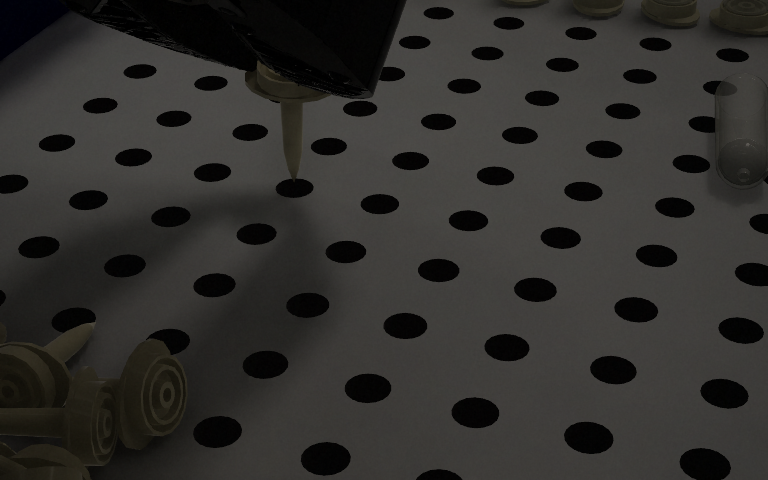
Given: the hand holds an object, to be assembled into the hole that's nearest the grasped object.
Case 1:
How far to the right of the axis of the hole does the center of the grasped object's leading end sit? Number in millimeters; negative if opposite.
0
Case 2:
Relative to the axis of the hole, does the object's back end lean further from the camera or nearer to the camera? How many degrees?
nearer, 8°
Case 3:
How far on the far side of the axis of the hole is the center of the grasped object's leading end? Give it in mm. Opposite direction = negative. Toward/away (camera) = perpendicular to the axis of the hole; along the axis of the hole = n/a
0
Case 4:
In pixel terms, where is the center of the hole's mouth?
[294, 188]
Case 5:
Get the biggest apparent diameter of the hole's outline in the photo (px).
38 px
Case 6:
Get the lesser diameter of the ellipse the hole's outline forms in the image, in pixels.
19 px
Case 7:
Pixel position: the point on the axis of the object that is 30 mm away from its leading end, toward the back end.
[291, 90]
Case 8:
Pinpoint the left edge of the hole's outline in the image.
[275, 188]
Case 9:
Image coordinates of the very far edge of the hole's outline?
[294, 178]
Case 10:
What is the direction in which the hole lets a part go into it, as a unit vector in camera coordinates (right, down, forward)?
[0.01, 0.84, 0.54]
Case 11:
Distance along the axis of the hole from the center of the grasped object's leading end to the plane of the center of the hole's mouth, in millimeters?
1 mm
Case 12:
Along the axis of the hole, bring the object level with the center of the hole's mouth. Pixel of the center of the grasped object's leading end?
[294, 187]
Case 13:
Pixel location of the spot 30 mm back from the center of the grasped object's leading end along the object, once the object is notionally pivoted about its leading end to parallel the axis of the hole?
[289, 82]
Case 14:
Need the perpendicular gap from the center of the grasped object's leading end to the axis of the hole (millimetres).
0 mm
